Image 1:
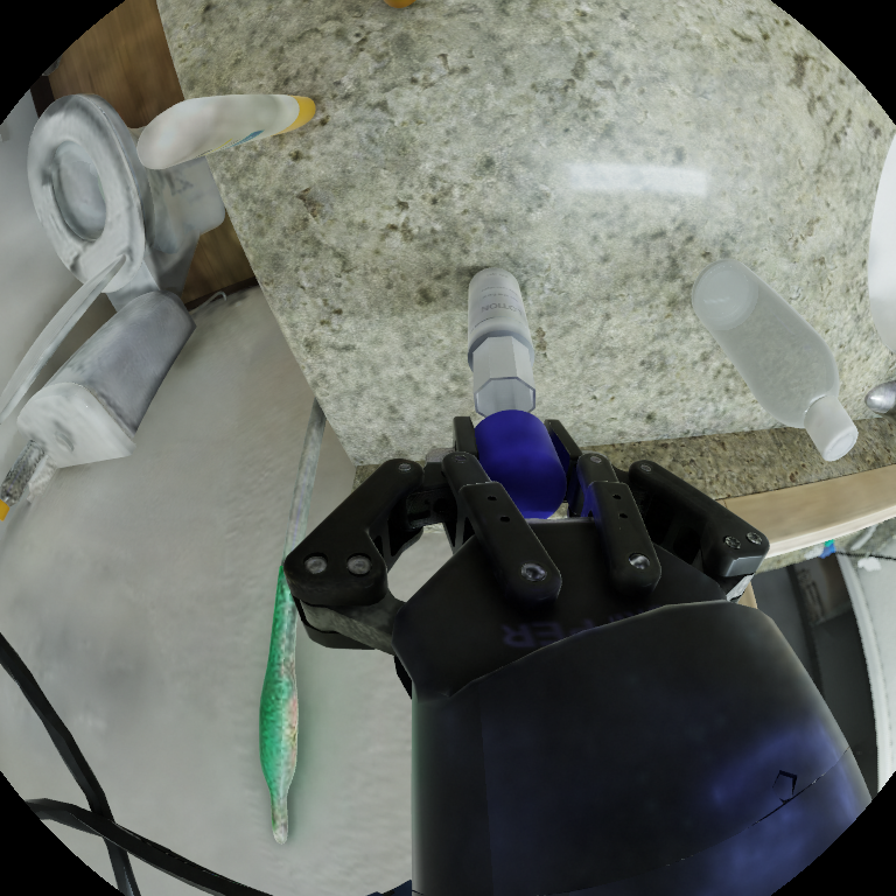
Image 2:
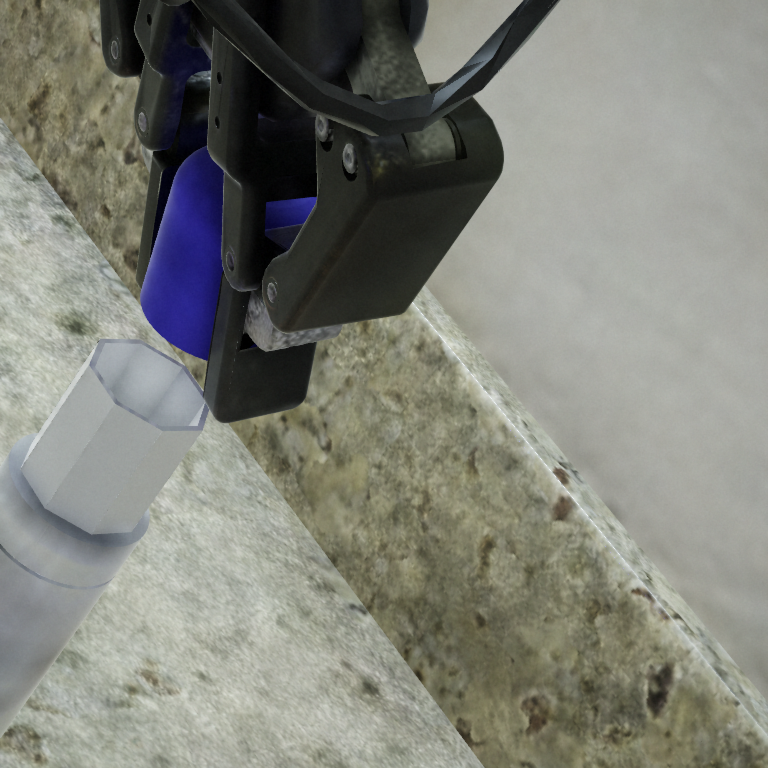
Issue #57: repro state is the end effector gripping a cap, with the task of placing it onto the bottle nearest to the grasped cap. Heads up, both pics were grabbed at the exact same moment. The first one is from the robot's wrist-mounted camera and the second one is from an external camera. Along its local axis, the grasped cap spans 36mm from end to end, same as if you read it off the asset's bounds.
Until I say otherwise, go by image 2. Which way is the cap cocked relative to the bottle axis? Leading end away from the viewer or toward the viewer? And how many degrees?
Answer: Away, 8 deg

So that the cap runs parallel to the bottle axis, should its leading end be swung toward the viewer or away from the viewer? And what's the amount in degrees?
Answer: Toward, 8 deg

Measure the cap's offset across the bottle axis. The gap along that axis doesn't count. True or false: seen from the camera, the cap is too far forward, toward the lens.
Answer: False

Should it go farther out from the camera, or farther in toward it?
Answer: Farther in toward the camera, 5.8 mm.

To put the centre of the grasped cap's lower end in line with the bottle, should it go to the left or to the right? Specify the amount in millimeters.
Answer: Left, 4.1 mm

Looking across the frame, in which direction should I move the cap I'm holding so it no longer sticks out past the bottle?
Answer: To the left.
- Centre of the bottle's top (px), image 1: x=504, y=401
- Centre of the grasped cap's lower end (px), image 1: x=508, y=446
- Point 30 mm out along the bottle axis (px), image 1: x=509, y=451
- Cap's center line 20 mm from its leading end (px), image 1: x=516, y=474
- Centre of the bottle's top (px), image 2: x=151, y=384
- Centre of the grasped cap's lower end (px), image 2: x=222, y=312
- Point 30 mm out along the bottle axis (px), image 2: x=219, y=282
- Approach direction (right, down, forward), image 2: [-0.52, 0.71, 0.47]
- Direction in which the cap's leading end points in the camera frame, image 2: [-0.28, 0.76, 0.59]
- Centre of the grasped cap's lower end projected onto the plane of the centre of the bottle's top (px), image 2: x=174, y=383
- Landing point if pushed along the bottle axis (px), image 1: x=506, y=412
